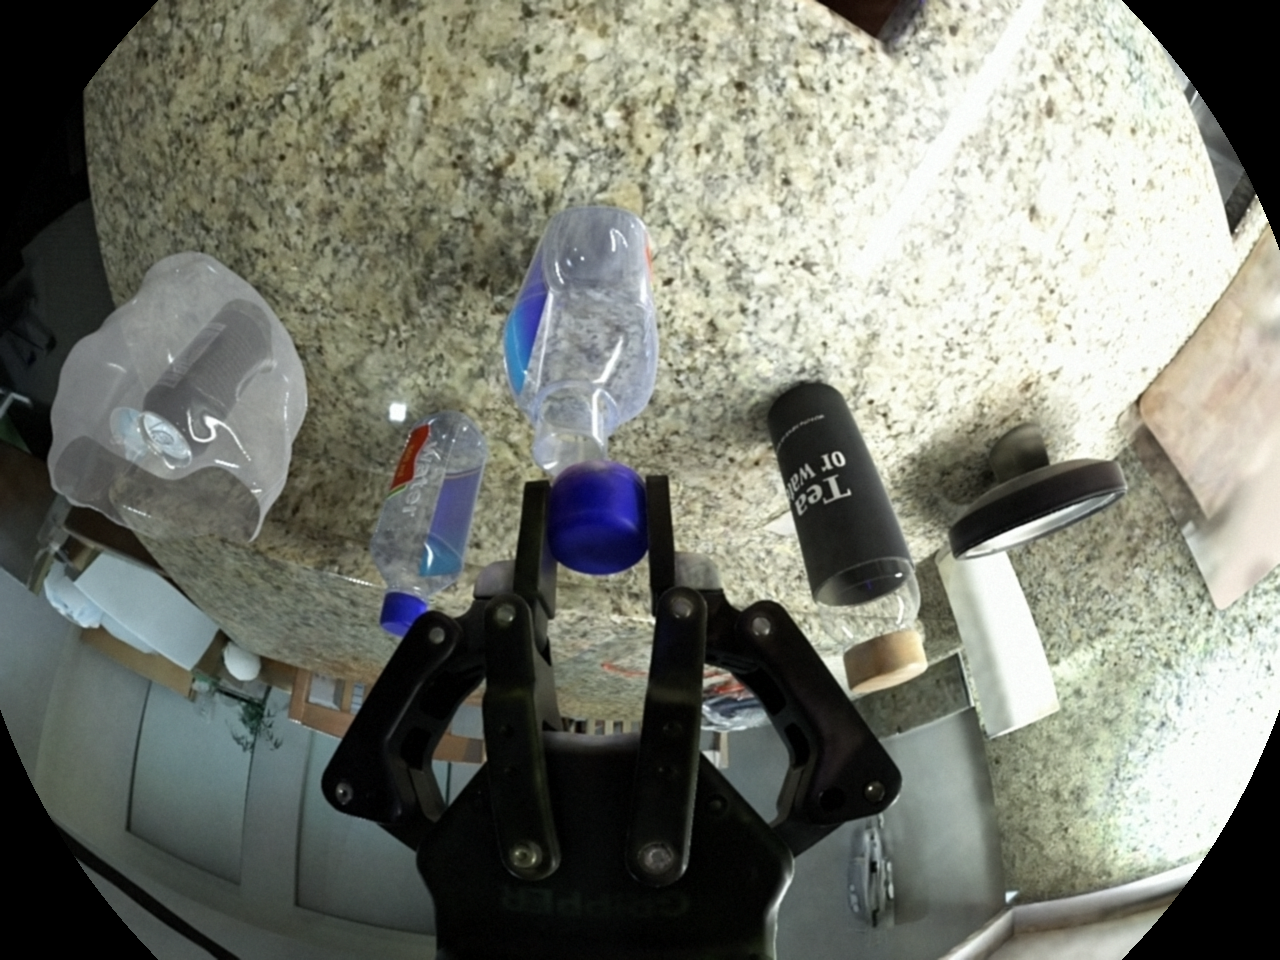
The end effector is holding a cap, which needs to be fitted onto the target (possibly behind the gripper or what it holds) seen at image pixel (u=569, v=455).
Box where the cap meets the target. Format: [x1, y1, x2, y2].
[470, 400, 710, 640]
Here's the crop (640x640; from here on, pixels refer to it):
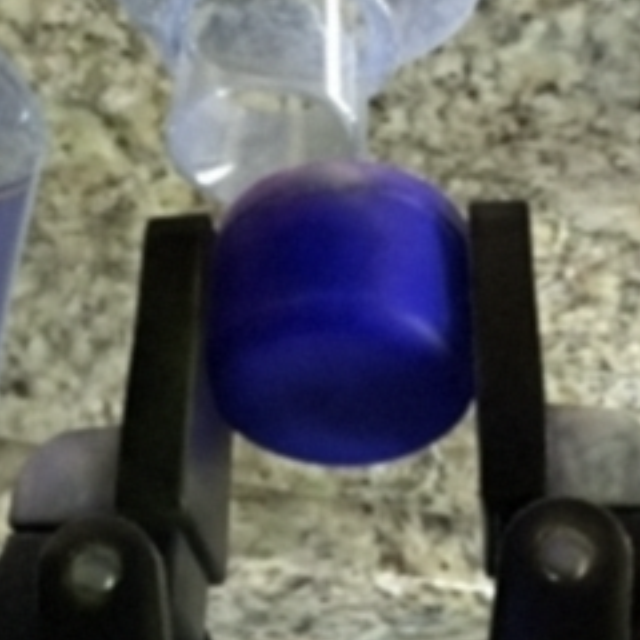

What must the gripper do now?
Tilt the cap's tail end 6 deg further from the camera, pivoting on its leading end. Move the cap 10.4 mm to the left and 1.8 mm nearer to the camera. Then push it straight on.

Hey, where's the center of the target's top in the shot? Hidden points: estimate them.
(265, 148)

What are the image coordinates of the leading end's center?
(344, 254)

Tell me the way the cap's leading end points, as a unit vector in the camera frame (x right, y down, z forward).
[-0.03, -0.70, 0.71]

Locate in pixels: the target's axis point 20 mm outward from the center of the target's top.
(253, 277)

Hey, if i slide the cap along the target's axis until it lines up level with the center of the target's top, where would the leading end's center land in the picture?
(347, 162)

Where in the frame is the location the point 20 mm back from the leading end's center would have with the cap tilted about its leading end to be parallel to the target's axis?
(340, 400)
